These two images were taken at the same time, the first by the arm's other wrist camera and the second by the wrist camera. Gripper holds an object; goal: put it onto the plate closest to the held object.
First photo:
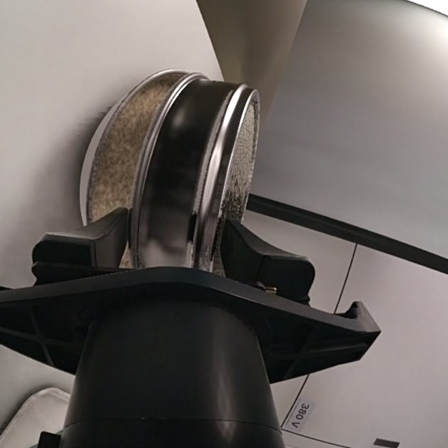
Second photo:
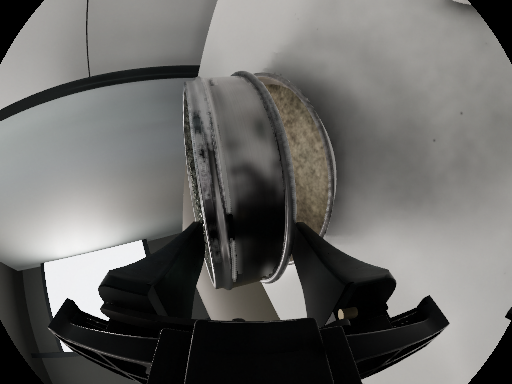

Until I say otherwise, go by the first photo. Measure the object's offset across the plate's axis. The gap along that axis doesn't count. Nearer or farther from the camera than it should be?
nearer

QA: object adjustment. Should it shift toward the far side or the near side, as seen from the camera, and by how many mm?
Far side, 10.9 mm

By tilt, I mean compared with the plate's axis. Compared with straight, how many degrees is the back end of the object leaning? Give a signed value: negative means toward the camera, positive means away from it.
+9.0°

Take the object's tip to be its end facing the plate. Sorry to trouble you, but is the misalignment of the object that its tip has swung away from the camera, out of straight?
No

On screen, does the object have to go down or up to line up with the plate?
Up

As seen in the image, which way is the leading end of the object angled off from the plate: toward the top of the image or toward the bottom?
bottom
